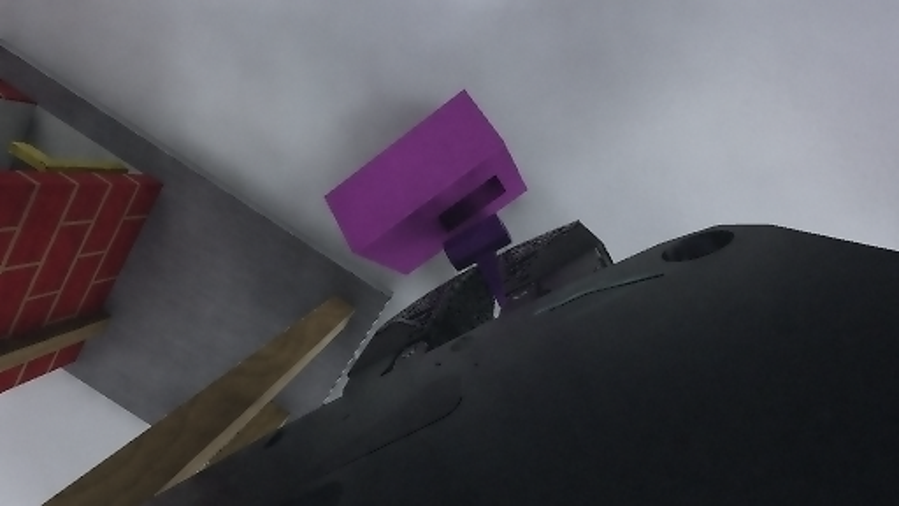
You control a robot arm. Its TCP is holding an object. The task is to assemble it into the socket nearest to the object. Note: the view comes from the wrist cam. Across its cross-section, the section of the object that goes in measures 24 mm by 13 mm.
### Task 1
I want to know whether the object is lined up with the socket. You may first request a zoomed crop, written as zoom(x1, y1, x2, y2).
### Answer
zoom(370, 130, 560, 320)
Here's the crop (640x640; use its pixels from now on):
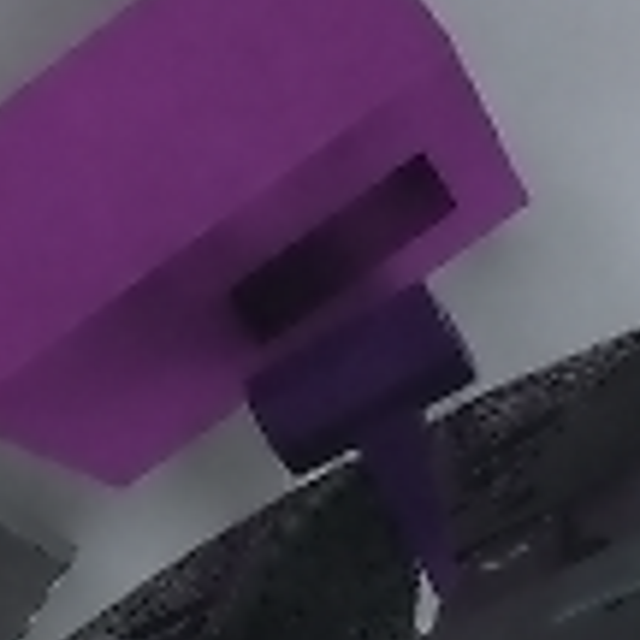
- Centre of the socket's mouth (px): [336, 255]
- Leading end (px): [335, 330]
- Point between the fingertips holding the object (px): [429, 490]
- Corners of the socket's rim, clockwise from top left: [204, 306], [422, 149], [459, 207], [259, 349]
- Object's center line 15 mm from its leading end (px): [398, 444]
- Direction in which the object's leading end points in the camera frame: [-0.48, -0.87, 0.06]
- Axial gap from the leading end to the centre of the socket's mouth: 5 mm
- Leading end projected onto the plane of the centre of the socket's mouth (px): [313, 297]
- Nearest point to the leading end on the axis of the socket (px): [358, 289]
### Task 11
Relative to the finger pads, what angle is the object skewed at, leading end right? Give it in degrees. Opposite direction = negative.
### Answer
0
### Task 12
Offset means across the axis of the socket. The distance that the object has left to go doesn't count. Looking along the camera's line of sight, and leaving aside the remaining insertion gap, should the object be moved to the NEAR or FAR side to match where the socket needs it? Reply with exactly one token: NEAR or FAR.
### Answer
NEAR
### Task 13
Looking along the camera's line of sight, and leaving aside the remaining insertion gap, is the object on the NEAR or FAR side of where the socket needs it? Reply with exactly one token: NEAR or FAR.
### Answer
FAR
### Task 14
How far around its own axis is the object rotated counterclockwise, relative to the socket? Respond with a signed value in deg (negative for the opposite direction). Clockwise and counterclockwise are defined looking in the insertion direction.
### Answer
+2
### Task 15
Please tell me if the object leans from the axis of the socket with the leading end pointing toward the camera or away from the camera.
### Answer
Toward
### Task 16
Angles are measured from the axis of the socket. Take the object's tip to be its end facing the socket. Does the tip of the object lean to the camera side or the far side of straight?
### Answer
It leans to the camera side, by 18°.
